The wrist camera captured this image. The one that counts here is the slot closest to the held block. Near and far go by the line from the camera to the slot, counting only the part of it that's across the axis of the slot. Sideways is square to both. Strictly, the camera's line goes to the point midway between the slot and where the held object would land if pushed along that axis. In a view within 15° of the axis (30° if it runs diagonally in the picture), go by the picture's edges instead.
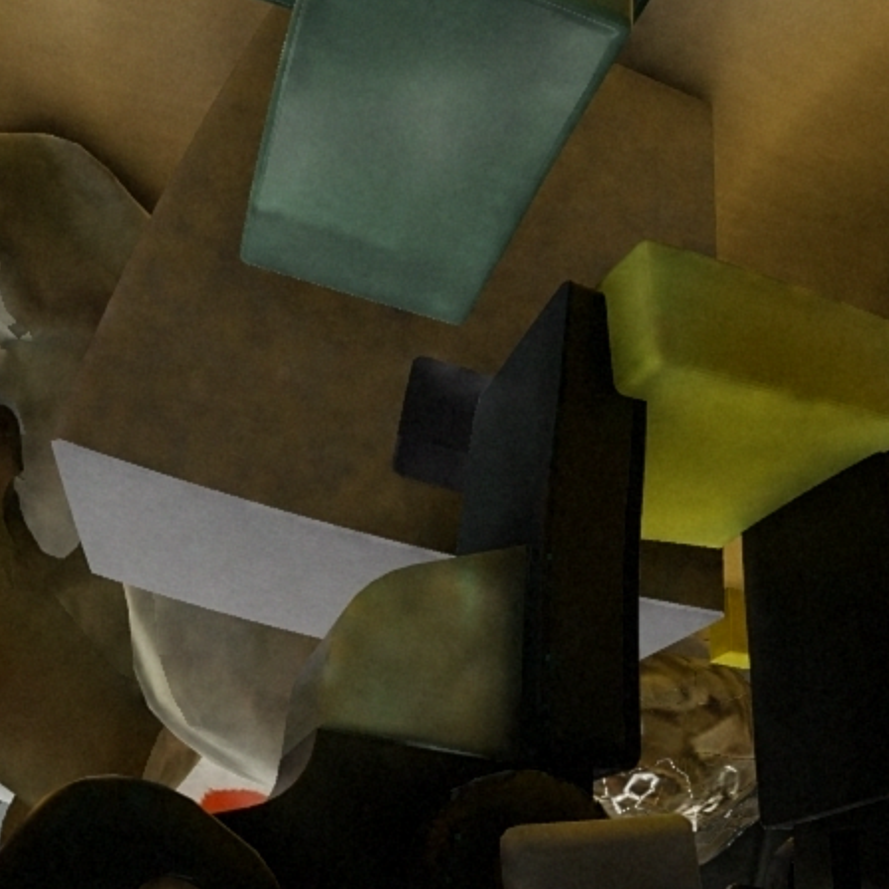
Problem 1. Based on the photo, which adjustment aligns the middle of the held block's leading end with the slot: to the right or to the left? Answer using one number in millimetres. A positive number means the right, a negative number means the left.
-8.1

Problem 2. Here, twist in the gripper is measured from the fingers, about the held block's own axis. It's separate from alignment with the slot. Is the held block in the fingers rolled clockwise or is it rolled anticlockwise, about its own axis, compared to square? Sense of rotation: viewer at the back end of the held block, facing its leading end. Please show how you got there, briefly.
Across its leading end, its midline runs from (602, 438) to (608, 539)
Square in the fingers, that would run from (607, 440) to (602, 537)
So it's rolled about 7° anticlockwise
Answer: Anticlockwise

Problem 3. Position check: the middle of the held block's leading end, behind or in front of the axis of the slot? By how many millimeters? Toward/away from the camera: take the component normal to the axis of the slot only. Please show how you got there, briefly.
Leading end at (605, 487), slot at (540, 448)
Gap along the axis ≈ 4.8 mm
Pushed straight in, it lands at (587, 504)
Its miss has a component of 7.8 px toward the viewer
Scale that way ≈ 7.37 px/mm
Offset = 7.8 / 7.37 = 1.1 mm
Answer: 1.1 mm in front

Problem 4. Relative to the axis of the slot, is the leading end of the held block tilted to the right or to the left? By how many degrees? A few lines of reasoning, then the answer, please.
Leading end at (605, 487)
30 mm back along its center line: (777, 352)
If it were straight, that would be at (758, 344)
The difference has a component of 19.7 px to the right
At about 12.01 px/mm, that's 19.7 / 12.01 = 1.6 mm
Its back end leans asin(1.6 / 30) = 3° that way, so its leading end points to the left
Answer: 3 degrees left

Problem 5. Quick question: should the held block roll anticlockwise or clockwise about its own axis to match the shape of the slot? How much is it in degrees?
7 degrees clockwise

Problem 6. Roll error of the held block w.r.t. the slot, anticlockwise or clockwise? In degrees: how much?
7 degrees anticlockwise
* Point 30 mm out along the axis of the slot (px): (666, 302)
